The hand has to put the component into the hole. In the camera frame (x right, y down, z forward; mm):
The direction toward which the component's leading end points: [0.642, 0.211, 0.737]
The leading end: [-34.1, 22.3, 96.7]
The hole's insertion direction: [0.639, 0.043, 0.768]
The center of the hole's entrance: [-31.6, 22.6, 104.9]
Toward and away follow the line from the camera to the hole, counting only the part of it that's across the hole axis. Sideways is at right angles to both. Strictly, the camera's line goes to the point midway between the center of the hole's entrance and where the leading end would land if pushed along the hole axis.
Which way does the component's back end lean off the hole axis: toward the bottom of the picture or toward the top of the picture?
Up

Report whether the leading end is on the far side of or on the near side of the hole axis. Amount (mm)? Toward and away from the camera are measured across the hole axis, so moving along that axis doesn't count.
Near side, 3 mm

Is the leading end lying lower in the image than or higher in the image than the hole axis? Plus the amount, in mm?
Lower, 1 mm
